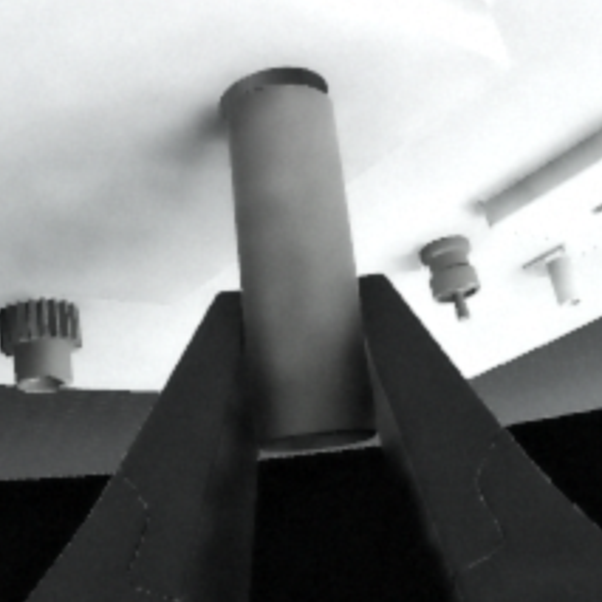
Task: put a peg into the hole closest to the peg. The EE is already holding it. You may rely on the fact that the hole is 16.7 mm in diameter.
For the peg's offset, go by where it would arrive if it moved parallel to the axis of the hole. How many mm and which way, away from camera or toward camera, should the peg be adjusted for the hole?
2 mm away from the camera.
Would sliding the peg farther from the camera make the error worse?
No
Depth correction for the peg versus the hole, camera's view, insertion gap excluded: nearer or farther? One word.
farther
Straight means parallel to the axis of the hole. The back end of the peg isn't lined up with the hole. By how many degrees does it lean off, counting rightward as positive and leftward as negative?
-6°
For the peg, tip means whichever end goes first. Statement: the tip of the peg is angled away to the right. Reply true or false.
true
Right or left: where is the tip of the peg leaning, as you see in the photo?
right
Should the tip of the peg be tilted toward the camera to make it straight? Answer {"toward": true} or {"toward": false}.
{"toward": false}
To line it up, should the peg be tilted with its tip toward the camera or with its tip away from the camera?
Tilt it 3° with its tip away from the camera.
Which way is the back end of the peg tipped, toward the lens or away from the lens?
Away from the lens
